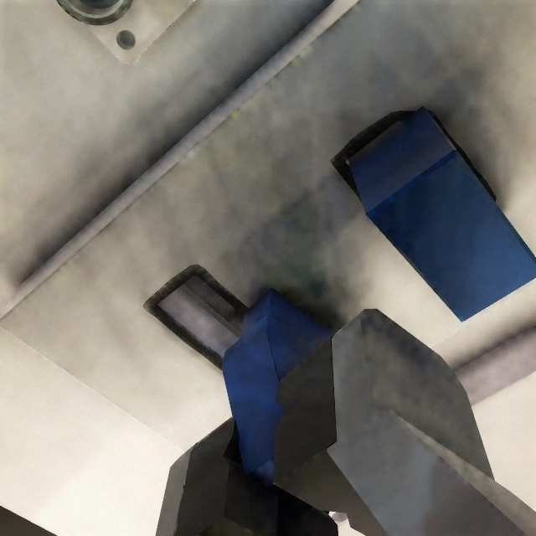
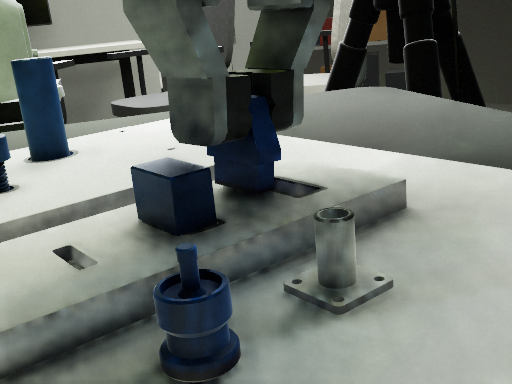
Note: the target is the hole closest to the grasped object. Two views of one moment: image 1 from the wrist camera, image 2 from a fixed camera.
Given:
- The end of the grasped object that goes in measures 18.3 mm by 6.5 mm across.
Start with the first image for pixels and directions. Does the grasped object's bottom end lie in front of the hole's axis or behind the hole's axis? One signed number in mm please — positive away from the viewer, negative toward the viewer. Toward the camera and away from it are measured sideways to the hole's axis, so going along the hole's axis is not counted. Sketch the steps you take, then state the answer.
The first image: leading end at (303, 332), hole at (222, 330)
The second image: leading end at (243, 186), hole at (286, 186)
Let g be the gap along the axis, d the offset away from the first image's camera, and s the offset to the right in the first image
s ≈ 12.5 mm
In the first image it looks -0.6 mm out along the axis: 0.64 g + 0.77 d - 0.08 s = -0.6
In the second image it looks 0.9 mm out along the axis: 0.96 g + 0.28 d = 0.9
Solving: g = 1.0 mm, d = -0.3 mm
Answer: -0.3
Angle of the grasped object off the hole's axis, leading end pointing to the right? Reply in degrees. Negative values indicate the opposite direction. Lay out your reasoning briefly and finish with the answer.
Leading end at (303, 332)
10 mm back along its center line: (302, 378)
If it were straight, that would be at (308, 377)
The difference has a component of 5.6 px to the left
At about 7.11 px/mm, that's 5.6 / 7.11 = 0.8 mm
Its back end leans asin(0.8 / 10) = 5° that way, so its leading end points to the right
Answer: 5
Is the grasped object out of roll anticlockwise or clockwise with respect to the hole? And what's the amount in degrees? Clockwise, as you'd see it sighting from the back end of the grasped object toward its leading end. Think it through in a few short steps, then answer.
Across its leading end, its midline runs from (257, 300) to (345, 362)
Matched to the hole, that would run from (264, 295) to (339, 366)
So it's rolled about 9° anticlockwise
Answer: Anticlockwise, 9°
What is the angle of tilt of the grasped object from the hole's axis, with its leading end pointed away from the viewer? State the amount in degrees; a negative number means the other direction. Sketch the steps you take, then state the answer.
Leading end at (303, 332)
10 mm back along its center line: (302, 378)
If it were straight, that would be at (308, 377)
The difference has a component of 0.9 px away from the viewer
At about 5.21 px/mm, that's 0.9 / 5.21 = 0.2 mm
Its back end leans asin(0.2 / 10) = 1° that way, so its leading end points toward the viewer
Answer: -1
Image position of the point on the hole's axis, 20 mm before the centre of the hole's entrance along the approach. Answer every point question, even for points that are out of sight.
(215, 430)
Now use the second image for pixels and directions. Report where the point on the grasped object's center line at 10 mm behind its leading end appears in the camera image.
(243, 153)
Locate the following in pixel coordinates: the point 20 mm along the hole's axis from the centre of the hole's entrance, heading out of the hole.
(280, 118)
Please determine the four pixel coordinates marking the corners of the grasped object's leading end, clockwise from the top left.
(214, 183), (229, 179), (274, 189), (259, 194)
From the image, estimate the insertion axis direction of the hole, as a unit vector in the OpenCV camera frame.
[0.09, 0.95, 0.29]
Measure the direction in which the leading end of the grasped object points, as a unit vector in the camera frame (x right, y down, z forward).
[0.01, 0.96, 0.28]
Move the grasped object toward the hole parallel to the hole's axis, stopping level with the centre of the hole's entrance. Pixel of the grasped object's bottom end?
(244, 189)
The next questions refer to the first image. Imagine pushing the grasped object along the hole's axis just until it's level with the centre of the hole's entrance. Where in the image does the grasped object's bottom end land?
(302, 328)
